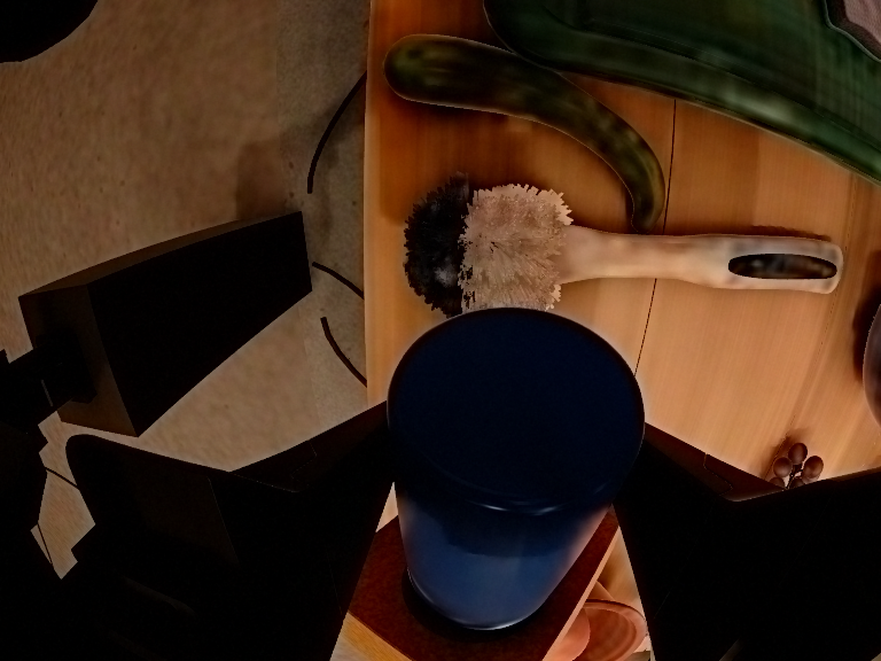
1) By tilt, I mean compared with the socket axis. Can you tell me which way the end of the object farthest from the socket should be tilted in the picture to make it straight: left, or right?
Left

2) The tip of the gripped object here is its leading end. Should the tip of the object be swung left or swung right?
It should be swung right.

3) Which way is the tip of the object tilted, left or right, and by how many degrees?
Left, 2 degrees

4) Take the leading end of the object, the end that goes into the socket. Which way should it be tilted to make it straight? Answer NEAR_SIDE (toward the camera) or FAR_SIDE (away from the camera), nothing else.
NEAR_SIDE

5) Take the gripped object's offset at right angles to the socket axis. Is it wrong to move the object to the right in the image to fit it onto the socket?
Yes
